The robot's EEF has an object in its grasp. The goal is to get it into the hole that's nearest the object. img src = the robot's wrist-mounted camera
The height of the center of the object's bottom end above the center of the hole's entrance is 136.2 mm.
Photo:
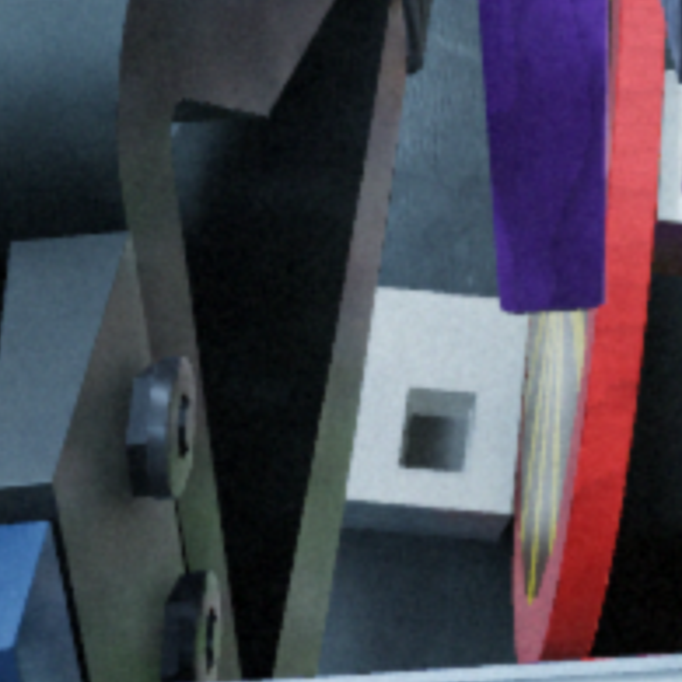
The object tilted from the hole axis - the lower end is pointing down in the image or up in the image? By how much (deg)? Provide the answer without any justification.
Down, 14 degrees

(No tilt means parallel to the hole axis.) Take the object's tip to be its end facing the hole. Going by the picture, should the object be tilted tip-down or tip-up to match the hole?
tip-up

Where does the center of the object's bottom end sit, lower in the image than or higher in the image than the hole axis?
Lower

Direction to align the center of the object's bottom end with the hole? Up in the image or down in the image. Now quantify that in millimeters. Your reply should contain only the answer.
Up, 6 mm

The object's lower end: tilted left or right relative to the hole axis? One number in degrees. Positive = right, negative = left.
7

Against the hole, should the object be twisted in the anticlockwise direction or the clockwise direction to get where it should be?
clockwise

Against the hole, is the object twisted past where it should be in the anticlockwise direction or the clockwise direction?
anticlockwise
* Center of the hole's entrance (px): [438, 429]
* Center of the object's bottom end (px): [551, 274]
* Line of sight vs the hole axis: 9 degrees
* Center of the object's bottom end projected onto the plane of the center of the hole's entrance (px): [473, 465]
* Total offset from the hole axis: 9 mm
